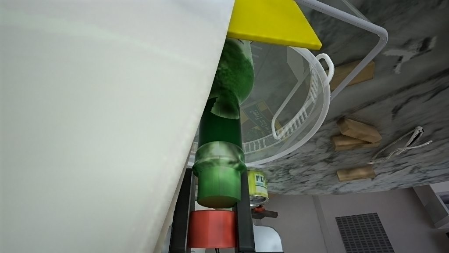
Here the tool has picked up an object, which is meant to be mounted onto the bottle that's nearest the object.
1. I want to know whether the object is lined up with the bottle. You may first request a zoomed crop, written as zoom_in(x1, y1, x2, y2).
zoom_in(190, 153, 290, 253)
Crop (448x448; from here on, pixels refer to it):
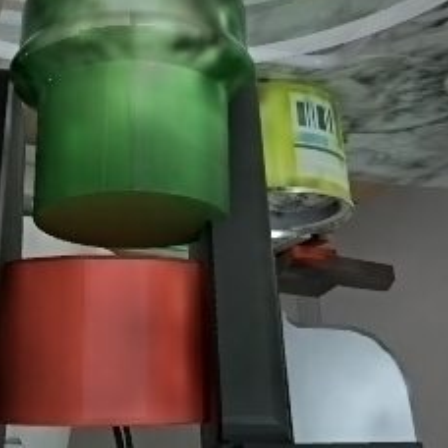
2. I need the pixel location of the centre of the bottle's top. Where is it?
(131, 223)
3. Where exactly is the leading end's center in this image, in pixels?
(105, 267)
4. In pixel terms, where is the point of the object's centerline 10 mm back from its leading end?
(103, 371)
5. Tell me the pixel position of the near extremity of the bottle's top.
(133, 190)
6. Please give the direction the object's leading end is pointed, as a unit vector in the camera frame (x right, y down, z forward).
[-0.01, -0.87, 0.49]
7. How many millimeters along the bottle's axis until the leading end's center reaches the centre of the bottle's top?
2 mm
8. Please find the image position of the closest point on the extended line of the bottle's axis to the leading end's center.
(131, 245)
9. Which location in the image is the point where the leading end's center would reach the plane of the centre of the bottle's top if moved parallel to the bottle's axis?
(106, 245)
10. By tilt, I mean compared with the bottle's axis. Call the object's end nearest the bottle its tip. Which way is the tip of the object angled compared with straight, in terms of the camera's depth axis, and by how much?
Toward the camera, 7.9°
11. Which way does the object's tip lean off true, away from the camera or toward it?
Toward
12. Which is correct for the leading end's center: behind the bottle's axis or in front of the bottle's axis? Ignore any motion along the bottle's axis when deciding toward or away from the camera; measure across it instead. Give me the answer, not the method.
behind
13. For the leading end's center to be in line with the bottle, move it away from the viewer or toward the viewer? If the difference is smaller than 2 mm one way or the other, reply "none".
toward
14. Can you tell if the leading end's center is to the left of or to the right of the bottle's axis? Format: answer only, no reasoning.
left
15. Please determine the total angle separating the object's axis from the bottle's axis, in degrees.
7.9 deg
